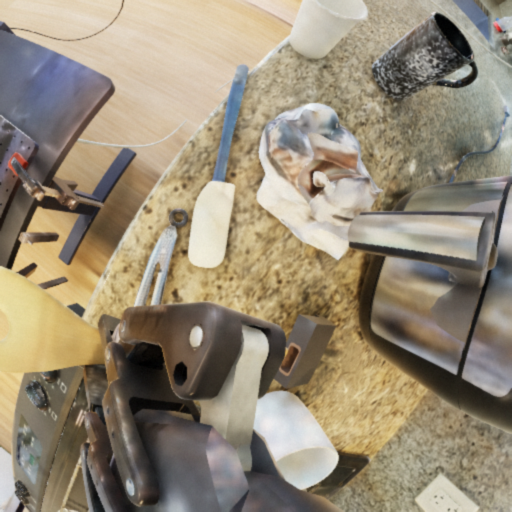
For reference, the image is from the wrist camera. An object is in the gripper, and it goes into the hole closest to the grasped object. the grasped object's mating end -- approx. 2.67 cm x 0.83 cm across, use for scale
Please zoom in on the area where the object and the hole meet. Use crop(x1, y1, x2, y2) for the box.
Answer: crop(240, 310, 340, 410)
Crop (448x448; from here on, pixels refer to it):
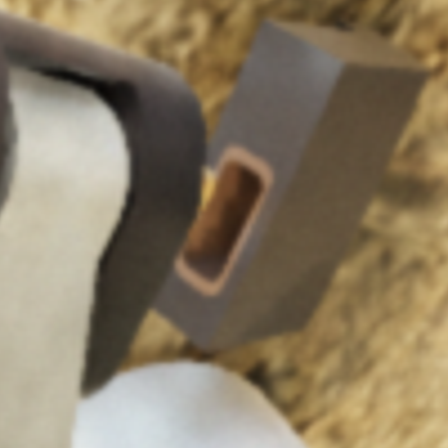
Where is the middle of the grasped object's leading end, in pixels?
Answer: [189, 211]
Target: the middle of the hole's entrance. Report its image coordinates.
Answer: [222, 221]
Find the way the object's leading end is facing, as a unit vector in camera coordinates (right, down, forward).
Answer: [0.61, 0.30, 0.73]
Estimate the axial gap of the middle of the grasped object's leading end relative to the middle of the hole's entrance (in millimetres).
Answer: 9.9
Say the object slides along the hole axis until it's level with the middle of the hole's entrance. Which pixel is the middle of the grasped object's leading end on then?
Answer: [212, 209]
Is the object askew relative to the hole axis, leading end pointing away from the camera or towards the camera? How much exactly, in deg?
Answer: 6.1° away
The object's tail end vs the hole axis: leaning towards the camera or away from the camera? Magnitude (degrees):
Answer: 6.1° towards
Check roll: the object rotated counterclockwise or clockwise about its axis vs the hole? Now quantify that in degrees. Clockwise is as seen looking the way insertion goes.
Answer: 0.2° counterclockwise
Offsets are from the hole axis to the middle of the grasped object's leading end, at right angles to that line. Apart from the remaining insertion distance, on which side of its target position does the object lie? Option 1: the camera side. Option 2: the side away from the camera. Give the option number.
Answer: 2
